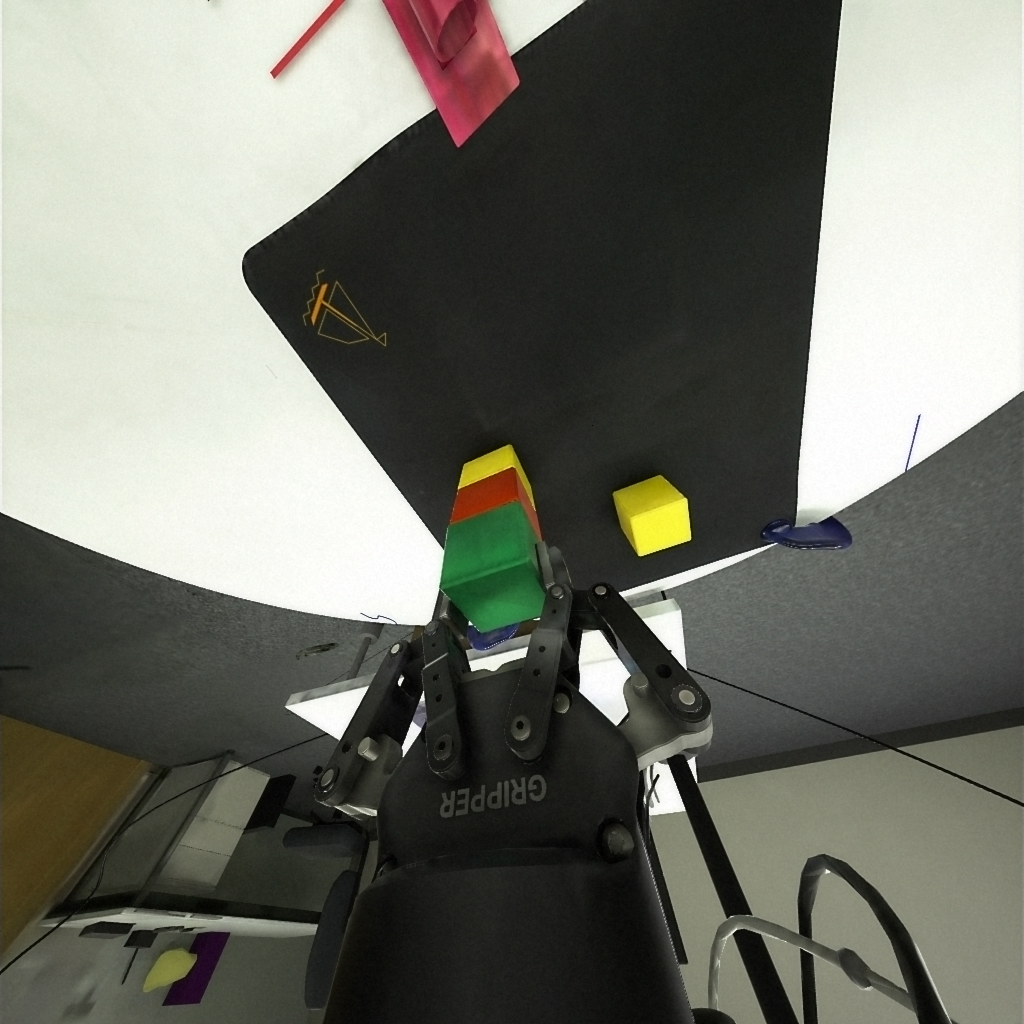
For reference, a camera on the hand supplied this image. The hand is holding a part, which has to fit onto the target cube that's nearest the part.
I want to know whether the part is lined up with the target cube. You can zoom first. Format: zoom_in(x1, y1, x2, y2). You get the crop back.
zoom_in(400, 480, 570, 650)
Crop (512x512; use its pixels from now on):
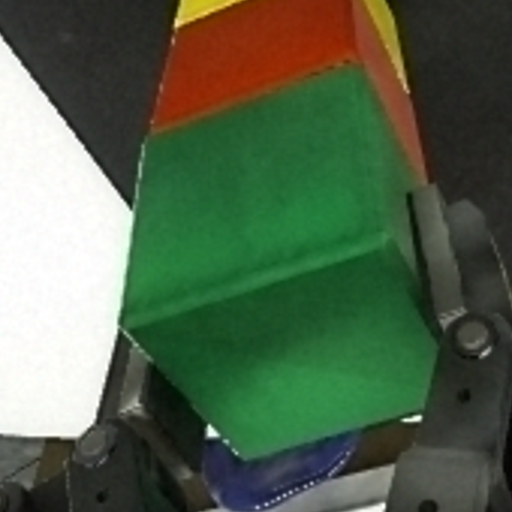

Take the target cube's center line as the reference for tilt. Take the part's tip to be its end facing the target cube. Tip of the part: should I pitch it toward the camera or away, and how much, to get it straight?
Away, 6°

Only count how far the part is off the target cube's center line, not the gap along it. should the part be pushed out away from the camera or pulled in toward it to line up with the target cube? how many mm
pushed out away from the camera, 3 mm

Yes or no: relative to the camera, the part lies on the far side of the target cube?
No

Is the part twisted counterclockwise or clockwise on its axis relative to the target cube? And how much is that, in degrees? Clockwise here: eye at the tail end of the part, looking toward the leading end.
clockwise, 1°

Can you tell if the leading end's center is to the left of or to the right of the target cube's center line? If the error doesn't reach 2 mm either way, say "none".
none

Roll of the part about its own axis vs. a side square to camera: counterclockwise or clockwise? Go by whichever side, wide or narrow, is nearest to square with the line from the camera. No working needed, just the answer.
counterclockwise
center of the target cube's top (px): (295, 176)
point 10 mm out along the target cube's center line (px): (295, 204)
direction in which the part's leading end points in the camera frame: [-0.07, -0.61, 0.79]
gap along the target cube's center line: 3 mm
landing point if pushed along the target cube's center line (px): (295, 166)
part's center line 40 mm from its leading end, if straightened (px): (294, 306)
